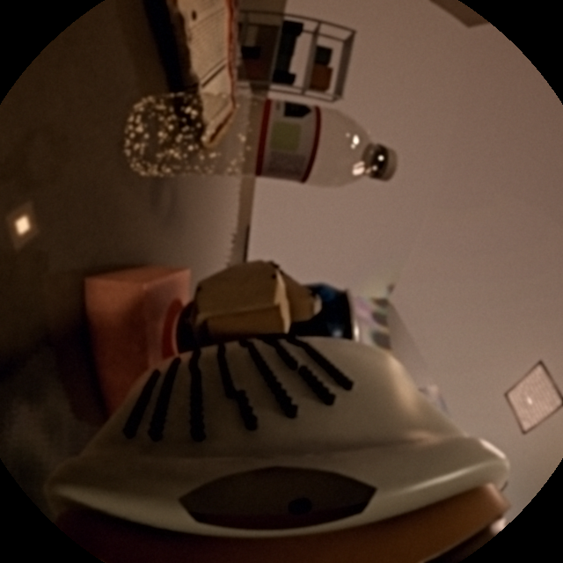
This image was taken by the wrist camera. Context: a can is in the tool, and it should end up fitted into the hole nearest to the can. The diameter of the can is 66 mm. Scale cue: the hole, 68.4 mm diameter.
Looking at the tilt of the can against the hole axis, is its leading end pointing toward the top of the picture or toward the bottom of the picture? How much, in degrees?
5° down
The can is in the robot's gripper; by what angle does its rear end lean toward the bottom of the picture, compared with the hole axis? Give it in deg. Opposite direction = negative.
-5
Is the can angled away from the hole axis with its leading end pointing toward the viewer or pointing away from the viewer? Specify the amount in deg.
24° away
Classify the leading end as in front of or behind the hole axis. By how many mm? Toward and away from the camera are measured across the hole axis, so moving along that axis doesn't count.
Unclear from this view: somewhere between 10.0 mm in front and 4.0 mm behind. I'd look again from closer, or from another side.
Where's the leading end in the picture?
[193, 337]
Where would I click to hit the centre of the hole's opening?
[175, 338]
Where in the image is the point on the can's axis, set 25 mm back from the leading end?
[219, 337]
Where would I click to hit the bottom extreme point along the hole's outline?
[173, 379]
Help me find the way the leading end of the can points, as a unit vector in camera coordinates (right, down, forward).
[-0.97, 0.12, 0.23]
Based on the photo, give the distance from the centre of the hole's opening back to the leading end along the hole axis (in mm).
16.4
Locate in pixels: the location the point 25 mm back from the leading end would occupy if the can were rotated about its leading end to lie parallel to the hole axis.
[223, 340]
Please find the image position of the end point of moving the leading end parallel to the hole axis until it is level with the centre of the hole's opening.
[174, 335]
